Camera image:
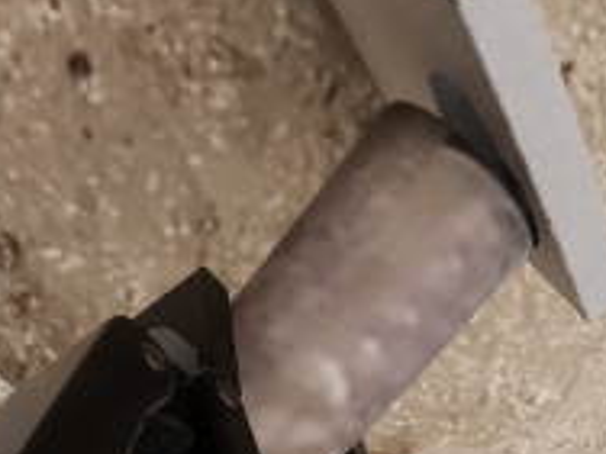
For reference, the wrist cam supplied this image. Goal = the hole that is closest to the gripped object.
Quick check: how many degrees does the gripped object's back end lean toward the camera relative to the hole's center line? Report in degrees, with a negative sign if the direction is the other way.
13
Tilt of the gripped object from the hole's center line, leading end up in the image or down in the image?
up
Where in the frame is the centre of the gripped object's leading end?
(457, 181)
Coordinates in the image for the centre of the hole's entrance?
(483, 161)
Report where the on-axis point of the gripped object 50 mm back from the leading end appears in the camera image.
(328, 336)
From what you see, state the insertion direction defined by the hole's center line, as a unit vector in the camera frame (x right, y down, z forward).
[0.82, -0.56, 0.10]
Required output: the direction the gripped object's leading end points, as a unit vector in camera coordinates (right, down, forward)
[0.61, -0.73, 0.31]
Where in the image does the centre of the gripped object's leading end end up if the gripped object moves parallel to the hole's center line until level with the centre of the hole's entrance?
(487, 161)
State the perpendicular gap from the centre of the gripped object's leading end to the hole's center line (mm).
3.7 mm
